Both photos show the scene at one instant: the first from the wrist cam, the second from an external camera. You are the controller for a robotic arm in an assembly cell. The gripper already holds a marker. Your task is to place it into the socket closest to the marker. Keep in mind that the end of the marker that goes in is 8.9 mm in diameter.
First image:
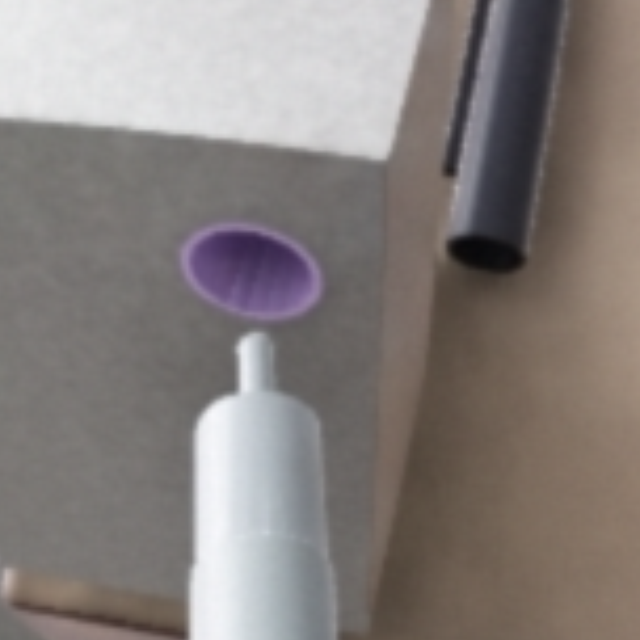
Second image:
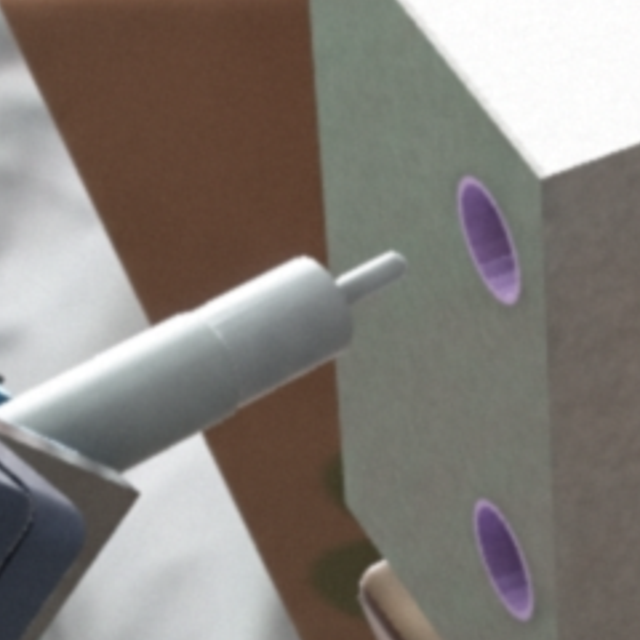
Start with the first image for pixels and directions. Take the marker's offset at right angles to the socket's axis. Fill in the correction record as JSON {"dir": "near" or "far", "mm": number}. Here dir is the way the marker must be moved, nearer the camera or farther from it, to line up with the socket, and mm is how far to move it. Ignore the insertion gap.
{"dir": "far", "mm": 4.4}
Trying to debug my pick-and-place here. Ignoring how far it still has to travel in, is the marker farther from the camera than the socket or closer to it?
Closer
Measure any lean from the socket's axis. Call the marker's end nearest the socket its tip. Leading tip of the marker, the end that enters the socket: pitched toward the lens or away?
Away
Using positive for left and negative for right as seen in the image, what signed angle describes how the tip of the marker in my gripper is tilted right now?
13.0°
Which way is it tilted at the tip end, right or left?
left
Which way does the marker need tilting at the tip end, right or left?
Right
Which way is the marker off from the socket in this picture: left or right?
right
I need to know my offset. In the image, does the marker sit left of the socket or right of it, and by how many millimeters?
Right of it, 1.9 mm
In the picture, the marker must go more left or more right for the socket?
More left
